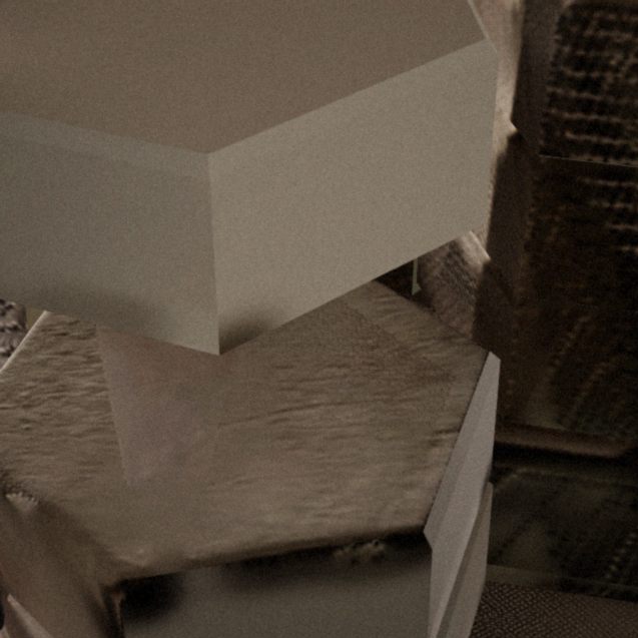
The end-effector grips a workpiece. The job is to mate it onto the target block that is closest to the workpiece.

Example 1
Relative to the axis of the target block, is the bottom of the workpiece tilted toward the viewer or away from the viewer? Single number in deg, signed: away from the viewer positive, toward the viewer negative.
1.0
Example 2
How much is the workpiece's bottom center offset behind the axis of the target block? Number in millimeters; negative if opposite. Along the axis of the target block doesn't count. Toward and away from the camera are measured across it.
9.9
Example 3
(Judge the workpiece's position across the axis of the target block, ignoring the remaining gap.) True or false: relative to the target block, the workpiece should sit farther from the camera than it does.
False
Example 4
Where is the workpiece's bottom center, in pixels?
(188, 162)
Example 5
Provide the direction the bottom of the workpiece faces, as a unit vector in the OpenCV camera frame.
[0.00, 0.78, 0.63]
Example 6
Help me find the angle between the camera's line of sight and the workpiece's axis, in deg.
57.0
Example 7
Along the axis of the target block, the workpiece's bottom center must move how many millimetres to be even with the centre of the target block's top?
102.1 mm
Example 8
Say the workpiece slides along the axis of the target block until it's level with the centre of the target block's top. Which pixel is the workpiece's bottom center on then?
(203, 374)
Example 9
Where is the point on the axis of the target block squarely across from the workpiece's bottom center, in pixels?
(219, 174)
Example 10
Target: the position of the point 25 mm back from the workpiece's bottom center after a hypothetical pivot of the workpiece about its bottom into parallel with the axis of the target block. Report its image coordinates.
(184, 102)
